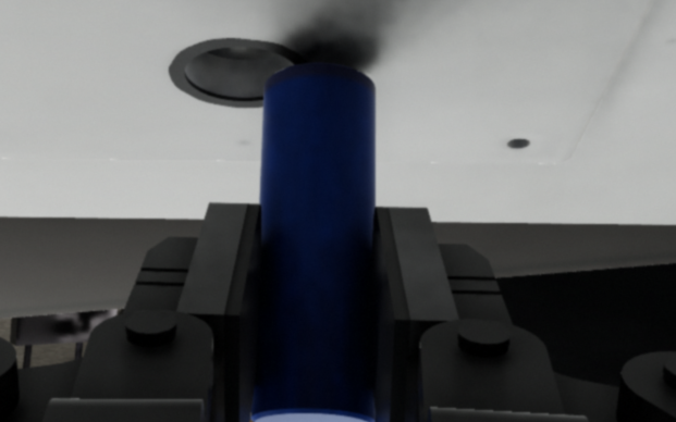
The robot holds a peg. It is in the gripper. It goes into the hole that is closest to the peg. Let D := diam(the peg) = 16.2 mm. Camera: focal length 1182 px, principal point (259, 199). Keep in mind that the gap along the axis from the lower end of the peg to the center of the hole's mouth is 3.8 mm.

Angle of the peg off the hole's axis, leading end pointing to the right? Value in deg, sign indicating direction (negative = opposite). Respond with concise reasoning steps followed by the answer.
Leading end at (319, 86)
30 mm back along its center line: (315, 285)
If it were straight, that would be at (318, 283)
The difference has a component of 2.6 px to the left
At about 7.37 px/mm, that's 2.6 / 7.37 = 0.4 mm
Its rear end leans asin(0.4 / 30) = 1° that way, so its leading end points to the right
=> 1
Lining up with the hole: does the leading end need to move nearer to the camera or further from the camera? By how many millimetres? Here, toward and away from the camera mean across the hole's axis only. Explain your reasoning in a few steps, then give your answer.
Leading end at (319, 86), hole at (241, 75)
Gap along the axis ≈ 3.8 mm
Pushed straight in, it lands at (319, 63)
Its miss has a component of 13.0 px nearer to the camera
Scale that way ≈ 3.23 px/mm
Offset = 13.0 / 3.23 = 4.0 mm
=> further, 4.0 mm
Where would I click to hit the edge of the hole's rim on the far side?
(242, 101)
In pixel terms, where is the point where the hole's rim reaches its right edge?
(299, 76)
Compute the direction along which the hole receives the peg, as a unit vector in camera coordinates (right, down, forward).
[0.03, -0.93, 0.38]
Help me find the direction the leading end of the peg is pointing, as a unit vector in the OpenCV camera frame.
[0.04, -0.93, 0.36]
